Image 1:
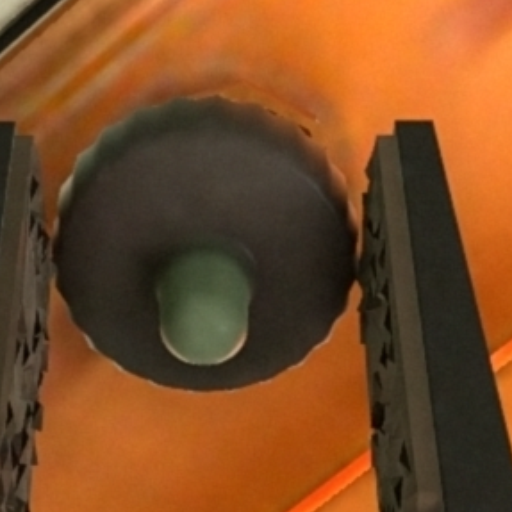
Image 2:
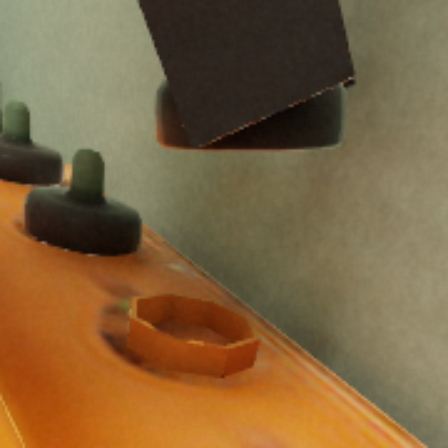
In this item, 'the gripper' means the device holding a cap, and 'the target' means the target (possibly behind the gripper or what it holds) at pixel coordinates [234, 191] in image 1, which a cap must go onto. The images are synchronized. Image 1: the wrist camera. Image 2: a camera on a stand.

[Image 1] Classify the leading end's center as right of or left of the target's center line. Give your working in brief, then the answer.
Leading end at (204, 229), target at (234, 191)
Gap along the axis ≈ 34.4 mm
Pushed straight on, it lands at (206, 167)
Its miss has a component of 28.9 px left
Scale that way ≈ 7.02 px/mm
Offset = 28.9 / 7.02 = 4.1 mm
Final answer: Left
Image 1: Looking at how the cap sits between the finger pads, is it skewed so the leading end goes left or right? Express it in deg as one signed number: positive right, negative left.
0
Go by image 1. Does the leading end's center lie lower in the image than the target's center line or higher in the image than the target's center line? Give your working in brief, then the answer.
Leading end at (204, 229), target at (234, 191)
Gap along the axis ≈ 34.4 mm
Pushed straight on, it lands at (206, 167)
Its miss has a component of 23.4 px up in the image
Scale that way ≈ 6.83 px/mm
Offset = 23.4 / 6.83 = 3.4 mm
Final answer: Higher
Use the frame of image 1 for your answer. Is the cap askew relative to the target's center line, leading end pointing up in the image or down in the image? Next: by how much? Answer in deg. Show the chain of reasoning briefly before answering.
Leading end at (204, 229)
20 mm back along its center line: (203, 317)
If it were straight, that would be at (203, 277)
The difference has a component of 41.4 px down in the image
At about 9.02 px/mm, that's 41.4 / 9.02 = 4.6 mm
Its tail end leans asin(4.6 / 20) = 13° that way, so its leading end points up in the image
Final answer: Up, 13 deg
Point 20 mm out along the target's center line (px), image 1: (237, 227)
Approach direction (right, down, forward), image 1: [0.06, -0.18, 0.98]
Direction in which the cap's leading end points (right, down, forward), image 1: [0.06, -0.40, 0.91]
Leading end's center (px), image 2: (250, 145)
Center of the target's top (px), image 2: (195, 318)
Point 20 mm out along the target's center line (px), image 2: (213, 222)
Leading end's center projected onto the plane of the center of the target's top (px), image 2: (213, 316)
